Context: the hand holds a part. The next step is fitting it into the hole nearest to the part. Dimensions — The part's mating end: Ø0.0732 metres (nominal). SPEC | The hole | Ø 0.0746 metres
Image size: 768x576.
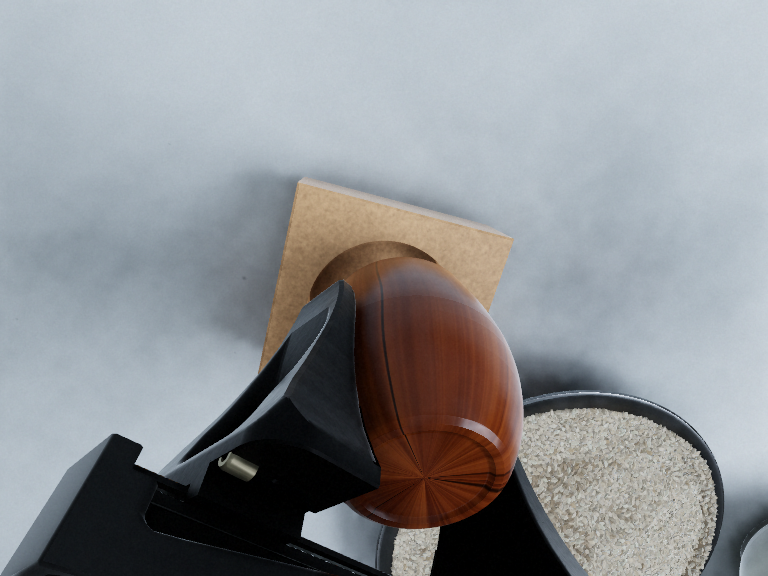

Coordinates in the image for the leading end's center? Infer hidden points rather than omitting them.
[399, 320]

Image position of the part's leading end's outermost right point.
[469, 302]

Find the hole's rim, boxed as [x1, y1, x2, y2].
[306, 240, 456, 382]

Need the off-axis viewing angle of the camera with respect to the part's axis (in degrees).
34.5°

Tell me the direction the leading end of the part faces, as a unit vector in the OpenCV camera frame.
[-0.06, -0.50, 0.87]

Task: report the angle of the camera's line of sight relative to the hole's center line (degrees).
21.6°

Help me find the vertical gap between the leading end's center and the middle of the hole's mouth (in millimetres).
20.9 mm

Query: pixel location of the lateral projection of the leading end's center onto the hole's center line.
[387, 331]

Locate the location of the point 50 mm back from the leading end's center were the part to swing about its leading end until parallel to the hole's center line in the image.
[419, 374]

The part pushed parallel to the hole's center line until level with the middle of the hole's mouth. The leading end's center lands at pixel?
[394, 304]

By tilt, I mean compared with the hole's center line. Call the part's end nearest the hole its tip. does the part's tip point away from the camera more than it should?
no

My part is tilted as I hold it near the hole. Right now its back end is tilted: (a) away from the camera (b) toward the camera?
a

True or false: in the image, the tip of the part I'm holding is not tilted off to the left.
True

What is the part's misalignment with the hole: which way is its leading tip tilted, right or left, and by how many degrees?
Right, 5.6 degrees

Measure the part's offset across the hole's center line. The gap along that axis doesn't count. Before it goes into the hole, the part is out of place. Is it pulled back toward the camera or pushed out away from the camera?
Pulled back

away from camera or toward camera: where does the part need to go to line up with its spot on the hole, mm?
away from camera, 3.6 mm

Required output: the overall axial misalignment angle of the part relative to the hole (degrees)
12.7°
